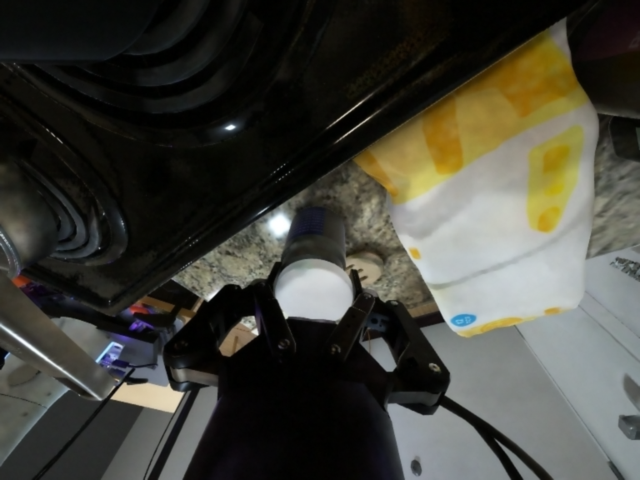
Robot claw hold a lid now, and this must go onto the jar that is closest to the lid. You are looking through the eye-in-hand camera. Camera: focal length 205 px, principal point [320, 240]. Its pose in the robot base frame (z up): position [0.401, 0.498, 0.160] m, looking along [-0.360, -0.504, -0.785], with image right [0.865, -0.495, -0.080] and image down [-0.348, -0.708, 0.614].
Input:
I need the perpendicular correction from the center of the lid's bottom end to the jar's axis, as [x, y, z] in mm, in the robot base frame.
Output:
[-3.4, 2.4, 0.0]
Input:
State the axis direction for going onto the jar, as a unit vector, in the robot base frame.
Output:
[0.00, 0.00, -1.00]
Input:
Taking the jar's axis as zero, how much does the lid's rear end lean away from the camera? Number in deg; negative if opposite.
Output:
-7
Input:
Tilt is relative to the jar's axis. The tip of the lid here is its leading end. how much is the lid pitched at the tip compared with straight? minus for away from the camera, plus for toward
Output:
-7°
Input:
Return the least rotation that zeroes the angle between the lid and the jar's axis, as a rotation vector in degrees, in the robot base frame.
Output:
[6, -4, 0]
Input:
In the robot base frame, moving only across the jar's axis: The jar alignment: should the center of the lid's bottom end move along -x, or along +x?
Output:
-x
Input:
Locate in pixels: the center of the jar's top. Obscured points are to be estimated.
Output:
[311, 278]
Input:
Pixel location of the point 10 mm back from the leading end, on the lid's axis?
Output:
[313, 297]
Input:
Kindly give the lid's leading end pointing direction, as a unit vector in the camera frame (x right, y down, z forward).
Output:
[0.06, -0.51, 0.86]
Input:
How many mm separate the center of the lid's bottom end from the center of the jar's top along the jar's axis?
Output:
11.3 mm
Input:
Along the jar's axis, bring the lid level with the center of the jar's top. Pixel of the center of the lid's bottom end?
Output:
[315, 279]
